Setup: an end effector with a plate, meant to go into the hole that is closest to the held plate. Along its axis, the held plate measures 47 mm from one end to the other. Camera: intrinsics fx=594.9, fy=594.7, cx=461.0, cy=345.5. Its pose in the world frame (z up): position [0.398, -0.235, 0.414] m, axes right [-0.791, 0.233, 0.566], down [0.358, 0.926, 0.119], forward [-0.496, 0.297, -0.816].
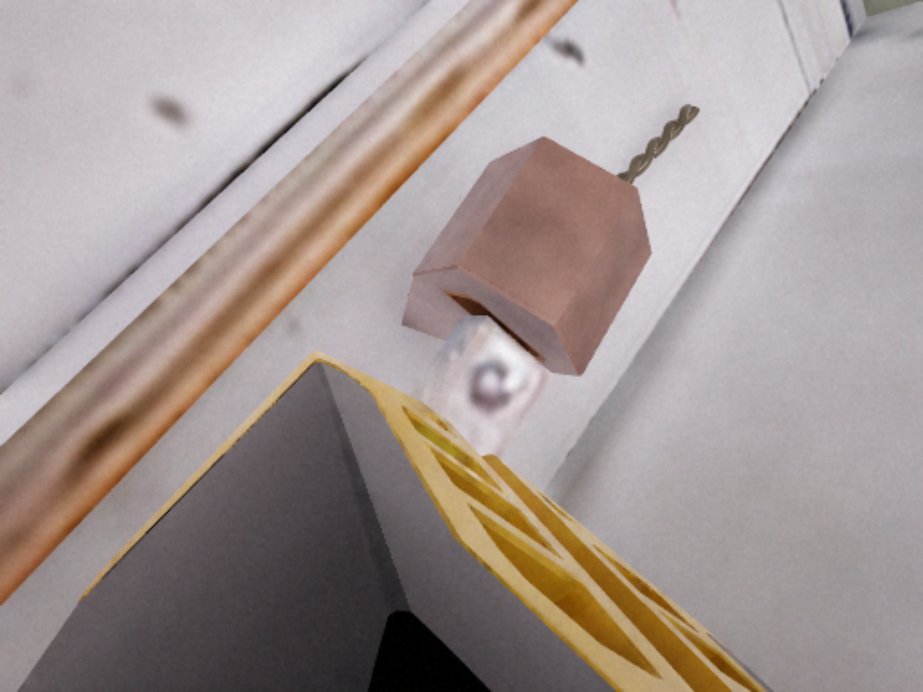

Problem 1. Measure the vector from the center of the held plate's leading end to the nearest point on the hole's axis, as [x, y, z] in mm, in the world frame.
[-1.7, 2.5, -10.9]
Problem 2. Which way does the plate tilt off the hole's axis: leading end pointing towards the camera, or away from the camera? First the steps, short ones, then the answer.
If it were straight, the plate would be seen about 73° from end-on
It's seen about 75° from end-on
Its tail end leans 75 - 73 = 2° away from the camera, so its leading end points towards the camera
So: towards
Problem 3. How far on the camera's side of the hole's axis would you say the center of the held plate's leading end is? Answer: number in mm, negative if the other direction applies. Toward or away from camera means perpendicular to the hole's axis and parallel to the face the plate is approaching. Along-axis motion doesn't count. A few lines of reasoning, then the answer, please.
Leading end at (513,341), hole at (494,325)
Gap along the axis ≈ 3.9 mm
Pushed straight in, it lands at (526,320)
Its miss has a component of 20.7 px towards the camera
Scale that way ≈ 1.94 px/mm
Offset = 20.7 / 1.94 = 10.7 mm
So: 10.7
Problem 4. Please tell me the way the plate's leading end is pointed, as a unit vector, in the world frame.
[-0.82, -0.57, 0.04]
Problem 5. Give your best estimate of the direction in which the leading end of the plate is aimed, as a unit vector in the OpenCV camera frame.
[0.54, -0.82, 0.21]
